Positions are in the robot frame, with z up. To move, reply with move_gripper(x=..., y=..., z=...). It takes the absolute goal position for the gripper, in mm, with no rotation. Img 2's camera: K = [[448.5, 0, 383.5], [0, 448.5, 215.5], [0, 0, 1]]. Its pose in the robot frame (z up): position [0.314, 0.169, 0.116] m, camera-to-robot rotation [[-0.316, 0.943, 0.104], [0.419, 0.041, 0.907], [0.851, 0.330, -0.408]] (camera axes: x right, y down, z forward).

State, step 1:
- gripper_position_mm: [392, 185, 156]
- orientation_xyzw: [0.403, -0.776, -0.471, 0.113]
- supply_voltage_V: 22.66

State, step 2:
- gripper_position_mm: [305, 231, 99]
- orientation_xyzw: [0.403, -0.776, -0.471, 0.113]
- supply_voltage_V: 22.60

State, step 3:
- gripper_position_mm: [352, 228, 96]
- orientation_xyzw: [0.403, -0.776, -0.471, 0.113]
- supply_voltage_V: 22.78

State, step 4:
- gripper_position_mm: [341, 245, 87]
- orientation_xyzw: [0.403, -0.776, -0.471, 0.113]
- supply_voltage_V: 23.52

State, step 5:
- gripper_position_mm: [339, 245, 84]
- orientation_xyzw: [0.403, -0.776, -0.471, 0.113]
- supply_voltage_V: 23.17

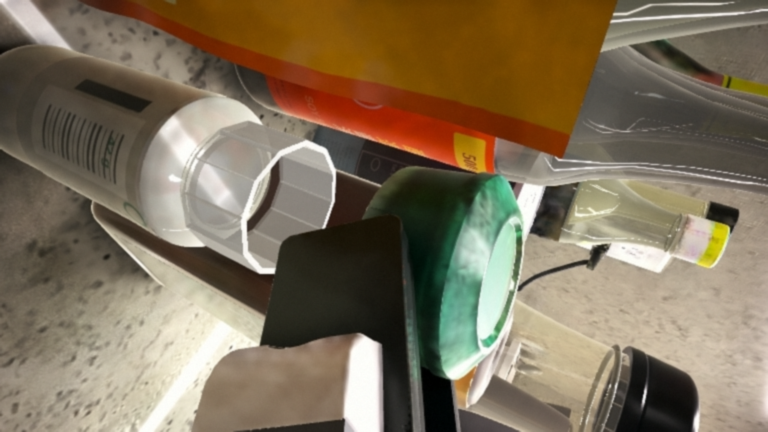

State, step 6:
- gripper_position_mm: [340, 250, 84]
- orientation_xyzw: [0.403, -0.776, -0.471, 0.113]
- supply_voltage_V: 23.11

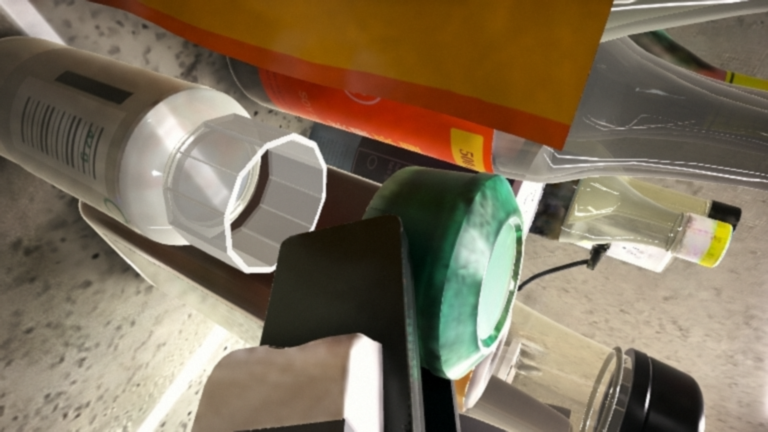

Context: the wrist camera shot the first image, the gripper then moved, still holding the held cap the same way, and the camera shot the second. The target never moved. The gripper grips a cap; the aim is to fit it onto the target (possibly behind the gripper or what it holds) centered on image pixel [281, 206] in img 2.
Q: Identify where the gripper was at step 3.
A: [352, 228, 96]
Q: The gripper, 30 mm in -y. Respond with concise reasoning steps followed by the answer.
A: Now at [340, 250, 84]
Move by [0, -30, 0]
x: 340 + 0 = 340
y: 250 - 30 = 220
z: 84 + 0 = 84
Answer: move_gripper(x=340, y=220, z=84)
